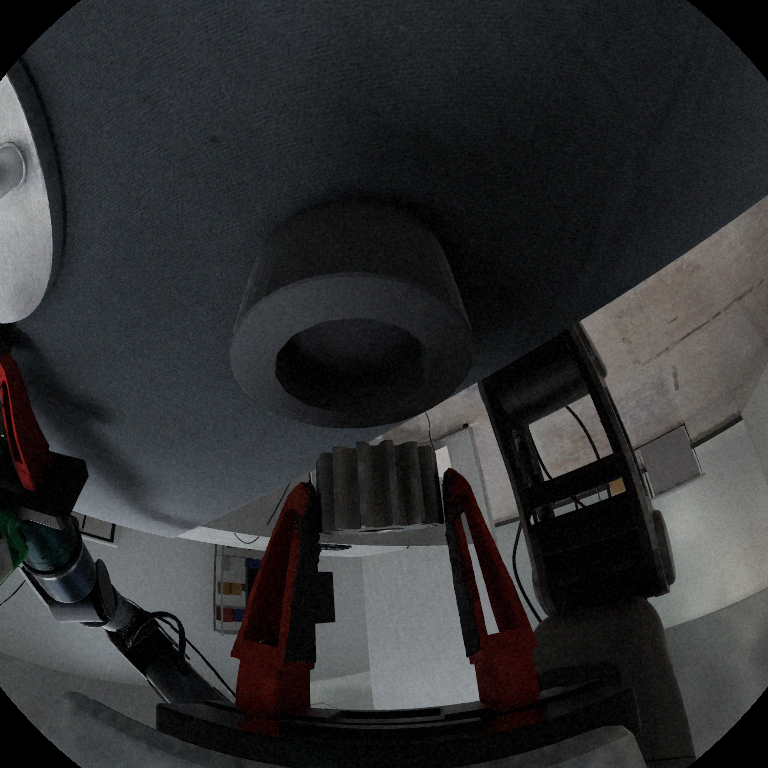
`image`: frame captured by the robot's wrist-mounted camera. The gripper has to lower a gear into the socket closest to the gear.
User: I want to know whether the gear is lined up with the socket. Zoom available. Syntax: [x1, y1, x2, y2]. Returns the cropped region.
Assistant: [190, 250, 490, 550]
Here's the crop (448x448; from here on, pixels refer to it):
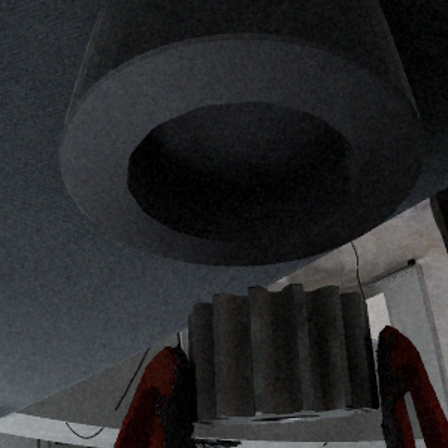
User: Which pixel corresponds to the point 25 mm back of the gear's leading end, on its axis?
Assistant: (285, 416)
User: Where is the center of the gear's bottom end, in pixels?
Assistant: (277, 311)
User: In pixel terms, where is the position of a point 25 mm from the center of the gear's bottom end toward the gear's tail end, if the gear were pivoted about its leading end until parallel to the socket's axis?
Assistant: (285, 414)
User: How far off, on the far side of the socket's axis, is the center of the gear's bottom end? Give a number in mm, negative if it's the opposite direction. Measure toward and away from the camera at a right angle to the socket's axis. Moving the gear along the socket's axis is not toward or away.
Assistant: 36.3
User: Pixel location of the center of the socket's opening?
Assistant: (243, 185)
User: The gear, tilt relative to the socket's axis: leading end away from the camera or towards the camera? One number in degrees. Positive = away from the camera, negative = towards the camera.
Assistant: -6
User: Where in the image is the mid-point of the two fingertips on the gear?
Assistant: (280, 338)
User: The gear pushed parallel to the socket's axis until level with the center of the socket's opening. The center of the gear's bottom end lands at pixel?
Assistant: (274, 269)
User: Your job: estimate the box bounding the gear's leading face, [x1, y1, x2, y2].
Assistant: [188, 283, 366, 332]
